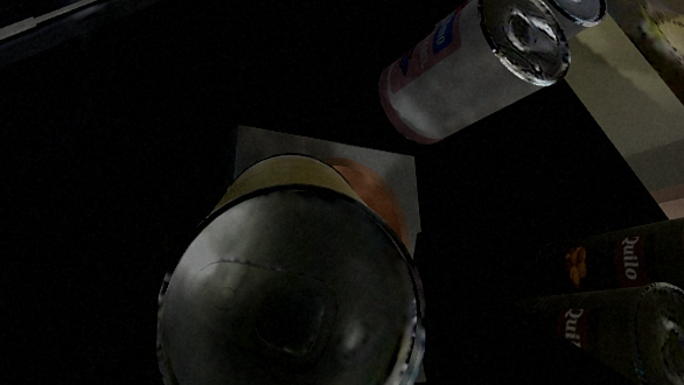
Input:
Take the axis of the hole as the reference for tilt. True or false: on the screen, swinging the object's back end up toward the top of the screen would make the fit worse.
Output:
False

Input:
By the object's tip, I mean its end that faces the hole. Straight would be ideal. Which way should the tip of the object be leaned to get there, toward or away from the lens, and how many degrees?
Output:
Toward the lens, 30°

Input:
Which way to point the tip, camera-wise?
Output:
Toward the camera.

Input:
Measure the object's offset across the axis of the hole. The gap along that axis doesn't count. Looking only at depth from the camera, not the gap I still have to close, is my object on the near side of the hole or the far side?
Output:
It's on the near side.

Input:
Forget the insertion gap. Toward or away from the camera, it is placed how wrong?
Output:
Too much toward the camera

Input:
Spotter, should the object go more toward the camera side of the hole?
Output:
No
